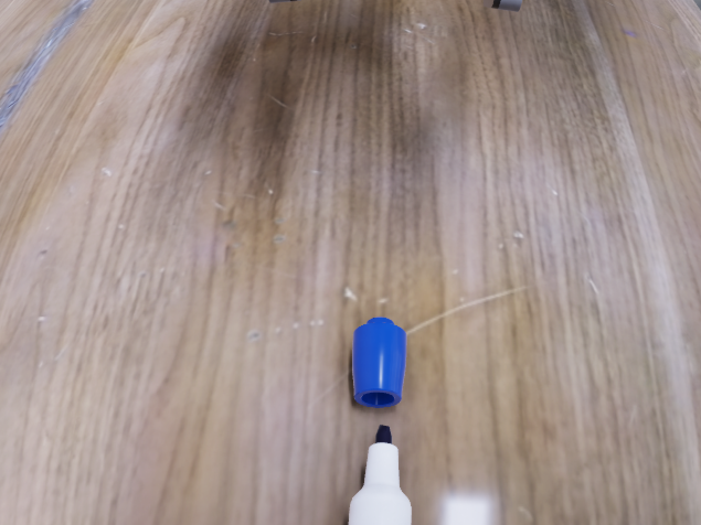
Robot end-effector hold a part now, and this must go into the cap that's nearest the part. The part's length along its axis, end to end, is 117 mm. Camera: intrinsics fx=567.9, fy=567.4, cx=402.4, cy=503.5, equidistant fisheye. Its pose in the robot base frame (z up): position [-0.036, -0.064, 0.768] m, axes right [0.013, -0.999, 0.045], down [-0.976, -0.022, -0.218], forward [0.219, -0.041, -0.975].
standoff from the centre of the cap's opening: 9.5 mm
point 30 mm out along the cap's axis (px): (375, 489)
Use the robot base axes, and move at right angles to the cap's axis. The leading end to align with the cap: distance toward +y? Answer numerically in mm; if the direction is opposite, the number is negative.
1.8
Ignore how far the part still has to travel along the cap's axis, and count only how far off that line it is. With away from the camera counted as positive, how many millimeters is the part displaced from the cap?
-3.5 mm
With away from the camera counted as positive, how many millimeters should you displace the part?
3.5 mm
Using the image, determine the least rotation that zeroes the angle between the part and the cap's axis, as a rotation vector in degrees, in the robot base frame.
[0, -4, 1]
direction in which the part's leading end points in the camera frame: [0.03, -0.96, 0.29]
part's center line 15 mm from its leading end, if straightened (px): (381, 469)
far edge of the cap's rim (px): (377, 405)
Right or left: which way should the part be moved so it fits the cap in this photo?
left
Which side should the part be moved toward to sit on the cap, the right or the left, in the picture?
left
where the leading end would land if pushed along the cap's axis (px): (383, 395)
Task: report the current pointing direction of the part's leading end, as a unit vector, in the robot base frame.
[1.00, -0.02, -0.07]
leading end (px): (382, 423)
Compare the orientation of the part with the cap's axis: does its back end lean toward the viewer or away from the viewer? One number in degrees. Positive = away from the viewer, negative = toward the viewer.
-4
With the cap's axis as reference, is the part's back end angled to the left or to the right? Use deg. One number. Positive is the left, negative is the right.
1
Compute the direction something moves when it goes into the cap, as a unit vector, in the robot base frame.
[1.00, 0.00, 0.00]
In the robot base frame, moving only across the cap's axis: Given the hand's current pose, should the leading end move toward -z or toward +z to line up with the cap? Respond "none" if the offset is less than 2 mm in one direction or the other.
-z
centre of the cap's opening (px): (377, 399)
